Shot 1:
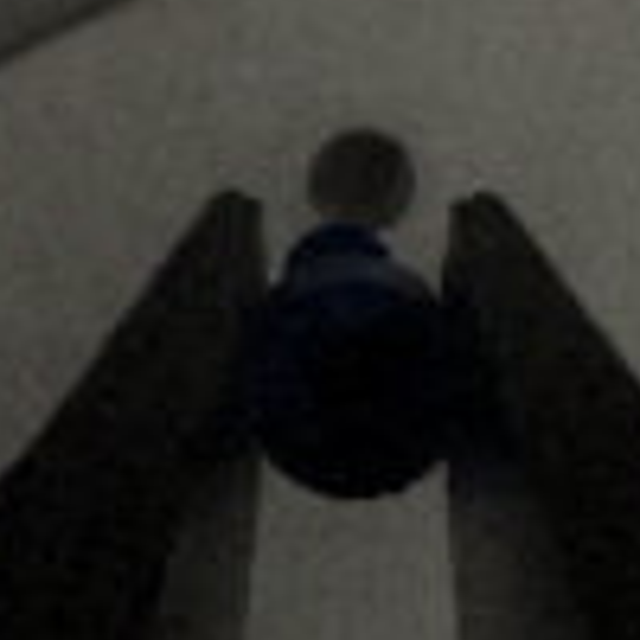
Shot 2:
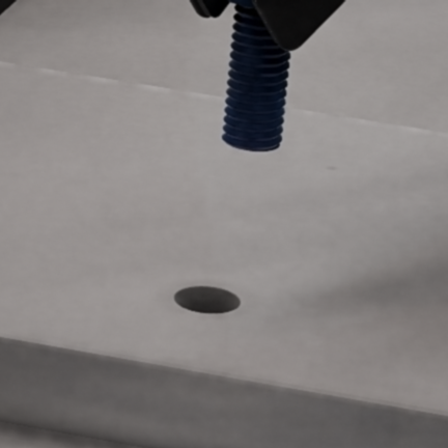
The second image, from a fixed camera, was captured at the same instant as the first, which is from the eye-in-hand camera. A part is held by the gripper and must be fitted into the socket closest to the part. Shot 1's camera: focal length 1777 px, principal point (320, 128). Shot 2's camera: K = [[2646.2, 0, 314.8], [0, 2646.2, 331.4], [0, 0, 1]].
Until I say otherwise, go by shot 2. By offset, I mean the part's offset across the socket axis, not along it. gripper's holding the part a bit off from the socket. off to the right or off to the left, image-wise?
to the right

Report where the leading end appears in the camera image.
(251, 142)

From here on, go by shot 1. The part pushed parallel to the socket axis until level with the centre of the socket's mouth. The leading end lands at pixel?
(328, 220)

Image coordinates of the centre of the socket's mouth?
(361, 182)

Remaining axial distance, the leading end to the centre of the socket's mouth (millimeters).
23 mm

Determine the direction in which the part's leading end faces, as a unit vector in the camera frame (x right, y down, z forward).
[-0.02, -0.13, 0.99]

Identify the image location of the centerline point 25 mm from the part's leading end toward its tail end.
(351, 370)

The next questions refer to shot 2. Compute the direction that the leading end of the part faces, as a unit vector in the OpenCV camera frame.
[-0.10, 0.91, 0.41]

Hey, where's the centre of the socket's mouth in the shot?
(207, 299)

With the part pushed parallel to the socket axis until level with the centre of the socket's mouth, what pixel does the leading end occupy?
(237, 299)

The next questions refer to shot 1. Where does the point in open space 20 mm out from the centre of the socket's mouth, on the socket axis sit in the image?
(374, 225)

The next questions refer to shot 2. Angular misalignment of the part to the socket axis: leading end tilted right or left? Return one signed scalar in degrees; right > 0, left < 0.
-1

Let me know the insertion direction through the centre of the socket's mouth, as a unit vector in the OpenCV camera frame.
[-0.09, 0.91, 0.41]

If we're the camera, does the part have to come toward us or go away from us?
toward us

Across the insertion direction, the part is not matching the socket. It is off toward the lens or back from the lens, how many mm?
Back from the lens, 1 mm.

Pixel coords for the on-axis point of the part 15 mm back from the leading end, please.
(262, 36)

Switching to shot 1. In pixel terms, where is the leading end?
(338, 277)

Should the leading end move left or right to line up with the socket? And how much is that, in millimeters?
Right, 3 mm
